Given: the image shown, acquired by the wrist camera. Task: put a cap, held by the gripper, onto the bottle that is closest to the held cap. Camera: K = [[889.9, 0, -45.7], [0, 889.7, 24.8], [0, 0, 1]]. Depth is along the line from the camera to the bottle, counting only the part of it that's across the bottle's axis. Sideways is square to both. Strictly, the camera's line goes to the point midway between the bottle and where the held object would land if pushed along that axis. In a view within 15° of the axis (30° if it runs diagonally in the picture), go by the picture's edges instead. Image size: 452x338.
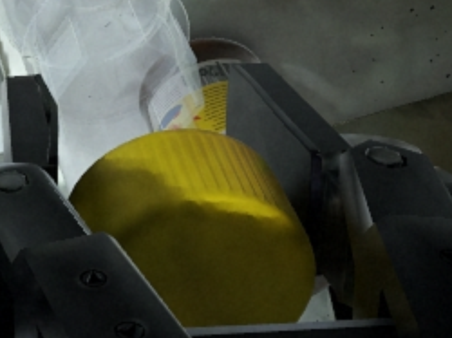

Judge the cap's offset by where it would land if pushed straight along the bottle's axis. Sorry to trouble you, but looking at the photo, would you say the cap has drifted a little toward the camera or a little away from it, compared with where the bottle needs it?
away

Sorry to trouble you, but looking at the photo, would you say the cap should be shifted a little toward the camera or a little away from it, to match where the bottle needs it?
toward

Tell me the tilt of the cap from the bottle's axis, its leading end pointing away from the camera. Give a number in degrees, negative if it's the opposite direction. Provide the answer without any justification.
9
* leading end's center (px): (170, 218)
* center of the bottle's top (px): (127, 103)
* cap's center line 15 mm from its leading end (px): (195, 286)
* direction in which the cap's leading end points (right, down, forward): [-0.02, -0.45, 0.89]
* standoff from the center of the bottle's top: 26.8 mm
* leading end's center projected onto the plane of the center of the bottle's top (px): (130, 109)
